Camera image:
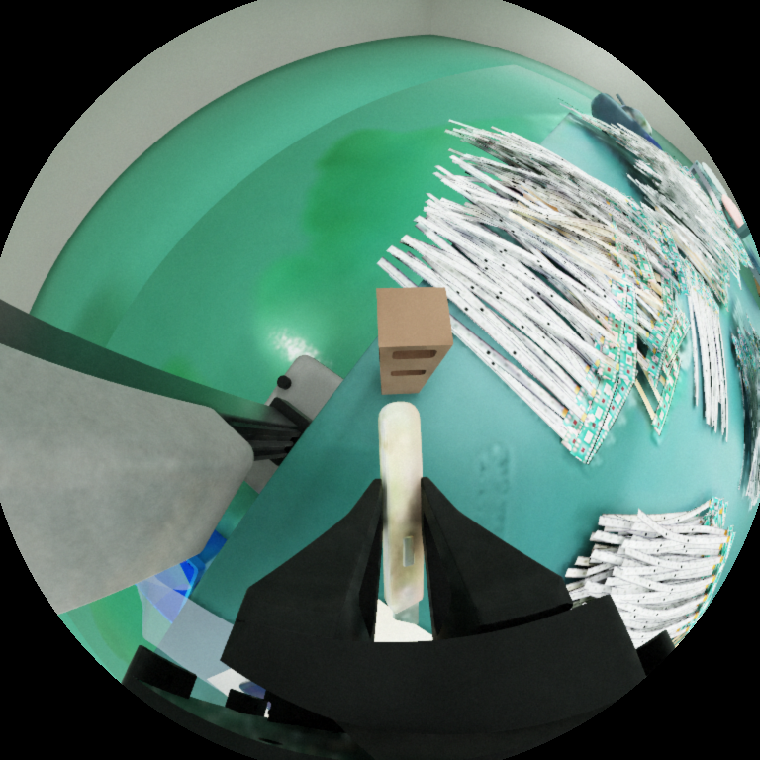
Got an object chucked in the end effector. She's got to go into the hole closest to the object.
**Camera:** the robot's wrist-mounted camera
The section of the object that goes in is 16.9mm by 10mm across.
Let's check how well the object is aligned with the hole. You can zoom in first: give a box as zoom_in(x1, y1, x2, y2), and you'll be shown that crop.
zoom_in(270, 340, 500, 570)
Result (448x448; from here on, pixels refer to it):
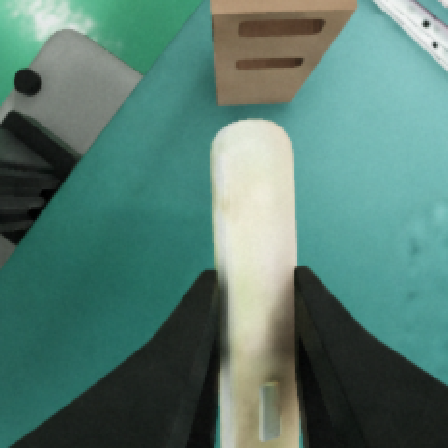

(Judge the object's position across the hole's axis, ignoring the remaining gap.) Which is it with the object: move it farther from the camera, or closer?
Move it closer to the camera, 3.4 mm.

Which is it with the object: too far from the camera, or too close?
Too far from the camera, 3.4 mm.

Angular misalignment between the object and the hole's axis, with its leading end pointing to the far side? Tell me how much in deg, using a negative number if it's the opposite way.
0

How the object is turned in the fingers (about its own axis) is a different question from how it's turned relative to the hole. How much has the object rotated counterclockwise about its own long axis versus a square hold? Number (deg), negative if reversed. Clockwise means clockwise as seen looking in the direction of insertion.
-23

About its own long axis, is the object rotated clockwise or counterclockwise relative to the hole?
clockwise

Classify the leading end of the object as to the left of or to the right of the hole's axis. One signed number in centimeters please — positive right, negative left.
-0.80

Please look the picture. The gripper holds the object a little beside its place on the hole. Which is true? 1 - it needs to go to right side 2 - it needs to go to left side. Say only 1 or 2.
1

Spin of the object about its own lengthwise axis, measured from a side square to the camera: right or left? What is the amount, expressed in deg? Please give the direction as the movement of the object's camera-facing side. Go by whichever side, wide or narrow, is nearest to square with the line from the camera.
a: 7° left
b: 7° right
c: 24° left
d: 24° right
d
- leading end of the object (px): [250, 120]
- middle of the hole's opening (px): [281, 28]
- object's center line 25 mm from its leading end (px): [254, 235]
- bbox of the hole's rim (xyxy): [237, 18, 328, 37]
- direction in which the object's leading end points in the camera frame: [-0.03, -0.98, 0.21]
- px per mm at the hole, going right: 4.6
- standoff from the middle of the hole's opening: 1.94 cm
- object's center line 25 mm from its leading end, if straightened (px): [255, 235]
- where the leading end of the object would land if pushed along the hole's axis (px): [245, 34]
